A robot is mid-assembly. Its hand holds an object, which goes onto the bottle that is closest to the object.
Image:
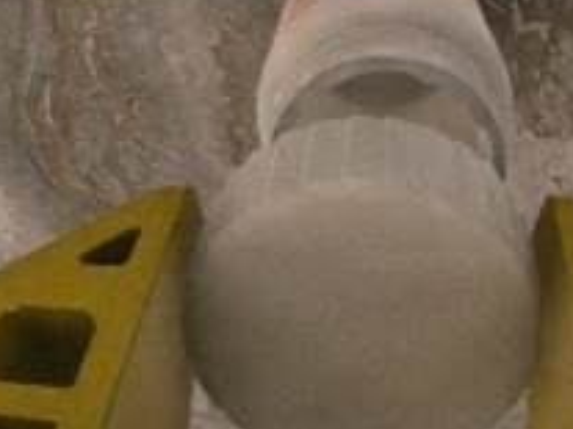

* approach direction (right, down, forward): [0.12, -0.46, 0.88]
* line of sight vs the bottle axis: 27°
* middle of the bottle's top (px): (387, 171)
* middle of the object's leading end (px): (365, 269)

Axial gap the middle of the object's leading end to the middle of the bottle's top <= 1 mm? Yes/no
no
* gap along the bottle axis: 23.3 mm
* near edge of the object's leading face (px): (363, 115)

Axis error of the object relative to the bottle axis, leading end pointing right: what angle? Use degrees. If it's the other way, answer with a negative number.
1
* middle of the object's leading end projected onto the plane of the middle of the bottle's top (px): (367, 183)
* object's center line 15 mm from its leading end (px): (361, 343)
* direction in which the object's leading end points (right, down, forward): [0.14, -0.46, 0.88]

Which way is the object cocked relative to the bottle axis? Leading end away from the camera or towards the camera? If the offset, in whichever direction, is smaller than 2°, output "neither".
neither

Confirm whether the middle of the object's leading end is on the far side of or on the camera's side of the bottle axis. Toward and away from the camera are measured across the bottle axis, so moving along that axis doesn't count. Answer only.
far side

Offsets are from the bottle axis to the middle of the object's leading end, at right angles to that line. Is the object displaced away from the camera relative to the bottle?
Yes
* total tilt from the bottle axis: 1°
